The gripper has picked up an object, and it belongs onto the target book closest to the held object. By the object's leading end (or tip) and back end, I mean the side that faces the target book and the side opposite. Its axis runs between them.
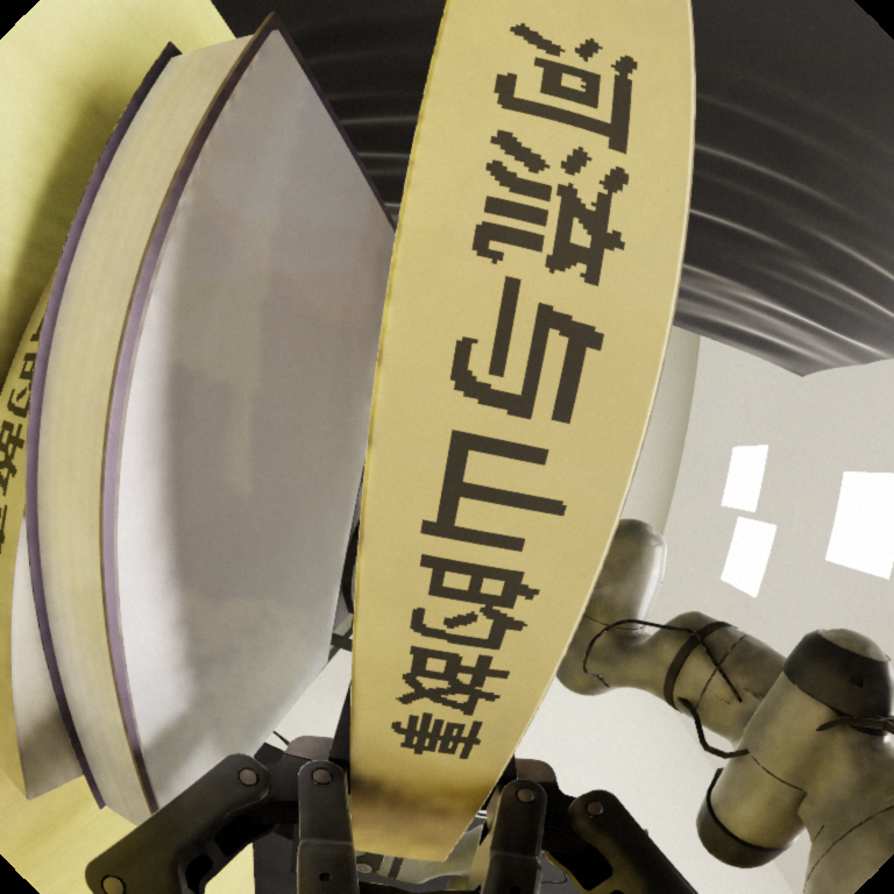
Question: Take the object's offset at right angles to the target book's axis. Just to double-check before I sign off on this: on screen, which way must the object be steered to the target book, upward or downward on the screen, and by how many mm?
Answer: Downward, 22 mm
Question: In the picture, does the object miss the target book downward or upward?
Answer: It misses upward in the picture.
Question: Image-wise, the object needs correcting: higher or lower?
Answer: Lower
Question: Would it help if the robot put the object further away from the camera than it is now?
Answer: No
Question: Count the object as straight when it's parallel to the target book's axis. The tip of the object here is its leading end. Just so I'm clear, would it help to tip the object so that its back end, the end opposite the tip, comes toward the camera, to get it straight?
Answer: Yes
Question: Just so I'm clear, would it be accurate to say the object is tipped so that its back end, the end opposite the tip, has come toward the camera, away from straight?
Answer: No
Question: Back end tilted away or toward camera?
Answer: away
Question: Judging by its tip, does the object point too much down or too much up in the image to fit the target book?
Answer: down
